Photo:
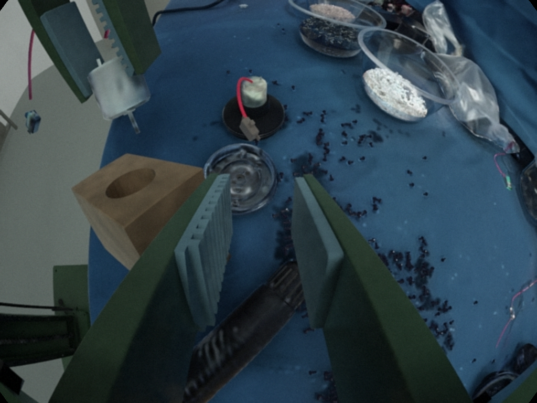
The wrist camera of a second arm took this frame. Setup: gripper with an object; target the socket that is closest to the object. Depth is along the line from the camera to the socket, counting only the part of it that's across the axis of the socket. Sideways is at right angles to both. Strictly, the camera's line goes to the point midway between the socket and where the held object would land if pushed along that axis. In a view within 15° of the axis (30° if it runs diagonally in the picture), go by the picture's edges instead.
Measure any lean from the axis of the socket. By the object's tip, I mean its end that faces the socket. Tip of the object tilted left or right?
Right

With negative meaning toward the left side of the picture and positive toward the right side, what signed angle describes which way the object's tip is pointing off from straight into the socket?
+8°

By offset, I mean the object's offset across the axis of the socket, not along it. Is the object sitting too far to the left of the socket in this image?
No

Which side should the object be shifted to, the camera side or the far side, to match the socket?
The camera side, 7 mm.
